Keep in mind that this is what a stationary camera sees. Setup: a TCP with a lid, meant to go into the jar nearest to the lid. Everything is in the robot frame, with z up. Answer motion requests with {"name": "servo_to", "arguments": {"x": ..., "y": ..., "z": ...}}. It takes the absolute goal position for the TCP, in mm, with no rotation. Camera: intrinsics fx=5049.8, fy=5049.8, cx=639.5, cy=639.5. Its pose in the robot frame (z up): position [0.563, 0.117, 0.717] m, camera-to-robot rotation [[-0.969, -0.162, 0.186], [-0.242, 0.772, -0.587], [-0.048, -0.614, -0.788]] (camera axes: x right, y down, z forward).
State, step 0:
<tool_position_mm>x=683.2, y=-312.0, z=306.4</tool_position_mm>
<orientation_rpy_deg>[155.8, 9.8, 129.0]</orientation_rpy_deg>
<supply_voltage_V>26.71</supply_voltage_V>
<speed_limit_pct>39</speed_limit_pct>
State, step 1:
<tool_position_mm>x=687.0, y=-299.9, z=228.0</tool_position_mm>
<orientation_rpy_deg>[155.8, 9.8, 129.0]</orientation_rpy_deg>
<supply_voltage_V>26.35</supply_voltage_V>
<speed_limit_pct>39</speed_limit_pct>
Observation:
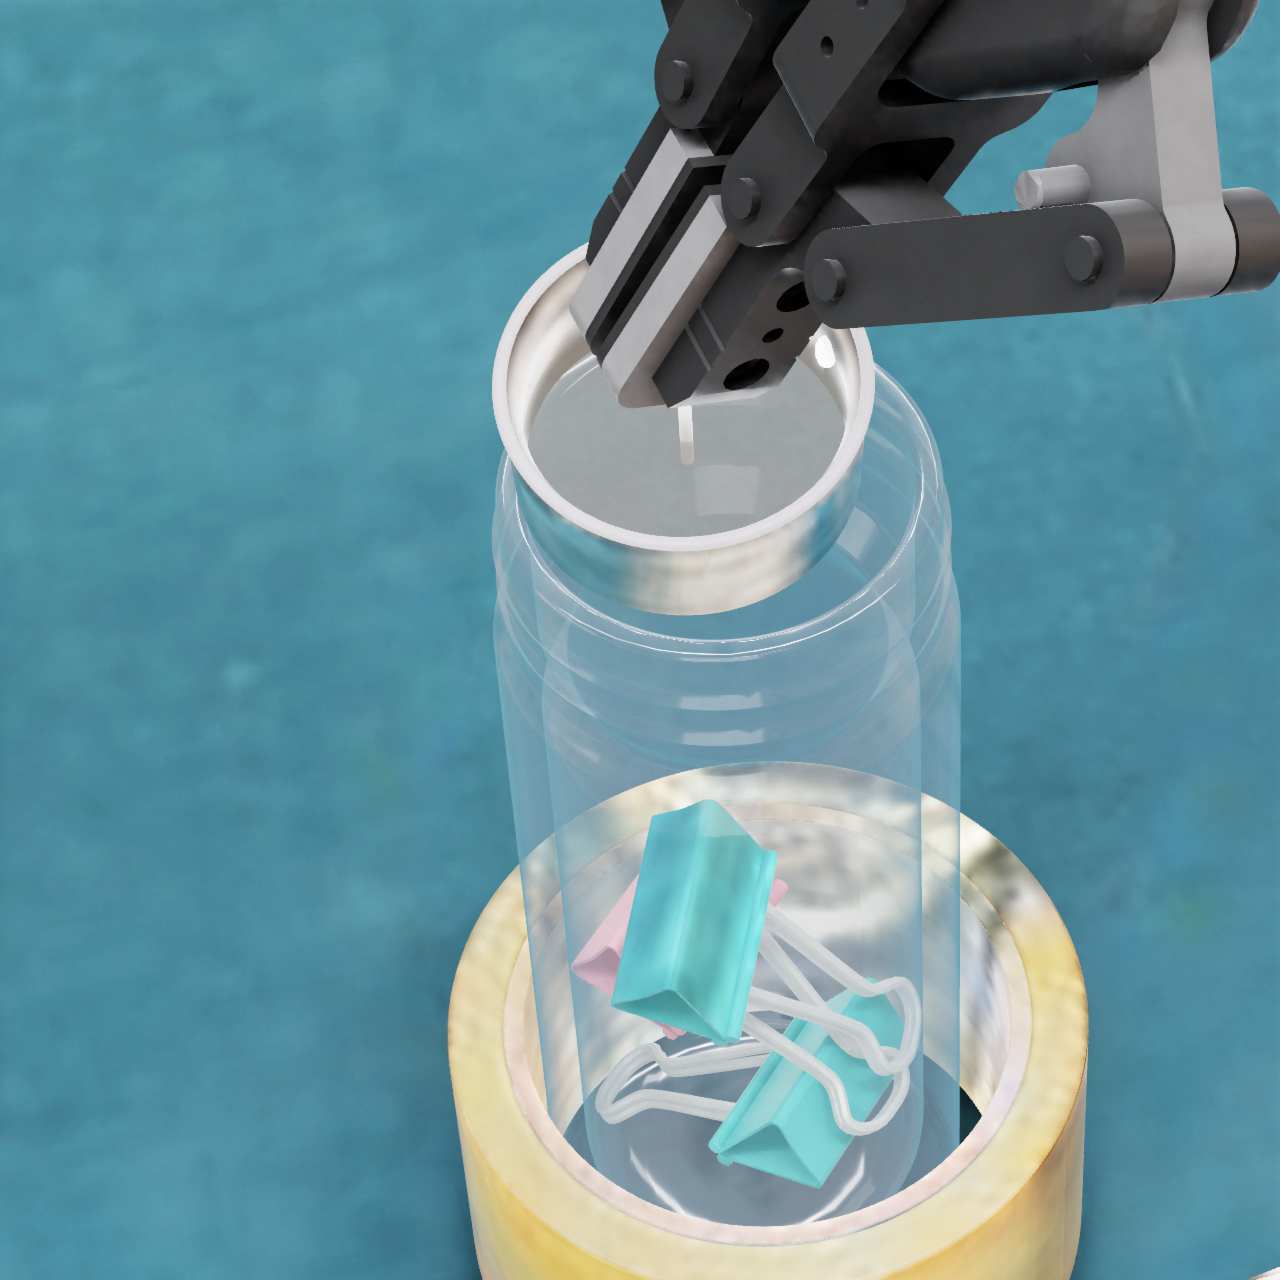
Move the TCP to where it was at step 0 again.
{"name": "servo_to", "arguments": {"x": 683.2, "y": -312.0, "z": 306.4}}

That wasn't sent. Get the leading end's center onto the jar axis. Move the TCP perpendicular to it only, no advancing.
{"name": "servo_to", "arguments": {"x": 683.5, "y": -302.4, "z": 228.0}}
